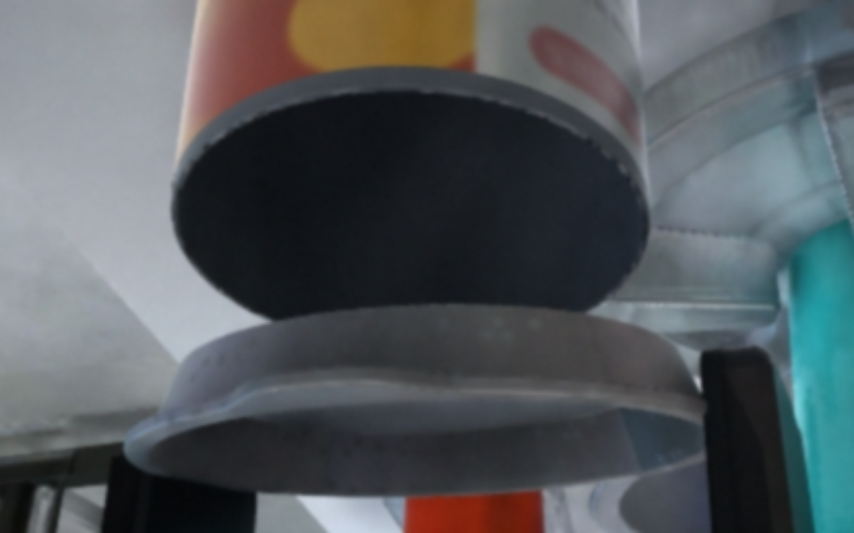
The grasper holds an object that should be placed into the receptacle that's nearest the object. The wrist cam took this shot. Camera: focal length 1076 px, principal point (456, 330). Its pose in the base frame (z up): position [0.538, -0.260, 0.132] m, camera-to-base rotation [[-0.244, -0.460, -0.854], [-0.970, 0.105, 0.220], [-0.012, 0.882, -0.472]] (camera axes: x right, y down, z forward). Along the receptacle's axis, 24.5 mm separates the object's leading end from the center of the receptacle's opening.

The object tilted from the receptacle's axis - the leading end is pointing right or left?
Left
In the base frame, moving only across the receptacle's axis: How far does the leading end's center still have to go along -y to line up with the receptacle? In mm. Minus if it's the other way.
-6
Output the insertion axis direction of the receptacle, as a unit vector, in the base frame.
[0.00, 0.00, -1.00]
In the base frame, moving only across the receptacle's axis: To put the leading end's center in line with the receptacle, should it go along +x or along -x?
-x
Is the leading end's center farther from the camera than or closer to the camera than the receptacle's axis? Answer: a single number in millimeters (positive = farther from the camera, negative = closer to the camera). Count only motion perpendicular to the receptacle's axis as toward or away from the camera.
-10
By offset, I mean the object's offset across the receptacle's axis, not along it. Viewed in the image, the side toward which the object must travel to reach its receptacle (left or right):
Left
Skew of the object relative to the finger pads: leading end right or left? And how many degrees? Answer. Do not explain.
Right, 1.3 degrees
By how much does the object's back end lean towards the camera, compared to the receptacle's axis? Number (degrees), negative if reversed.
-12.0
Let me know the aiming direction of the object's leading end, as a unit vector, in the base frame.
[0.21, -0.01, -0.98]
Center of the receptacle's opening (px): (411, 243)
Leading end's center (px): (431, 377)
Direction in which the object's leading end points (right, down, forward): [-0.03, -0.96, 0.28]
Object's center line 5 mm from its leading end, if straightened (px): (430, 418)
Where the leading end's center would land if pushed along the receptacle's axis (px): (435, 200)
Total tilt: 12.4 degrees
